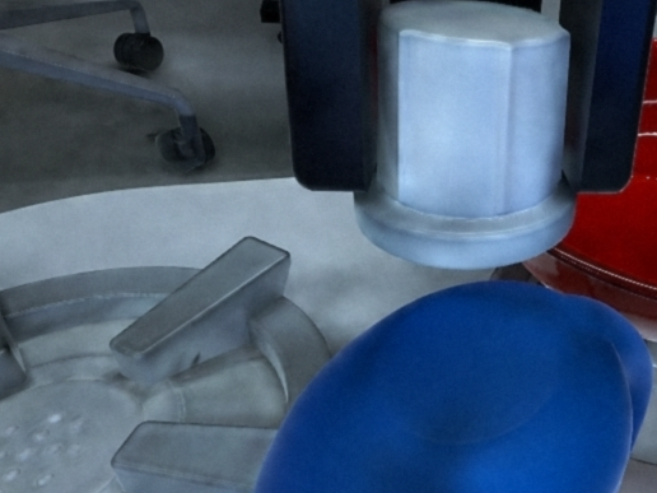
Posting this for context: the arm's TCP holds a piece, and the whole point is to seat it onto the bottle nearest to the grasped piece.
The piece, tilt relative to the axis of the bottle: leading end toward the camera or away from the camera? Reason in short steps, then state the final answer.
If it were straight, the piece would be seen about 51° from end-on
It's seen about 59° from end-on
Its tail end leans 59 - 51 = 8° away from the camera, so its leading end points toward the camera
Final answer: Toward
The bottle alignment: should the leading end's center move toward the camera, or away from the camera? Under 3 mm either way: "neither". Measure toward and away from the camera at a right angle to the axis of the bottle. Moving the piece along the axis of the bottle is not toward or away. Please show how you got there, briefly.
Leading end at (469, 209), bottle at (472, 357)
Gap along the axis ≈ 17.8 mm
Pushed straight on, it lands at (464, 307)
Its miss has a component of 50.4 px away from the camera
Scale that way ≈ 5.87 px/mm
Offset = 50.4 / 5.87 = 8.6 mm
Final answer: Toward
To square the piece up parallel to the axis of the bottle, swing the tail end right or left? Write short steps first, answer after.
Leading end at (469, 209)
20 mm back along its center line: (474, 52)
If it were straight, that would be at (478, 61)
The difference has a component of 5.5 px left
At about 9.59 px/mm, that's 5.5 / 9.59 = 0.6 mm
Its tail end leans asin(0.6 / 20) = 2° that way, so its leading end points right
Final answer: Right
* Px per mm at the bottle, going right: 7.9
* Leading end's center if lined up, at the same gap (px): (480, 257)
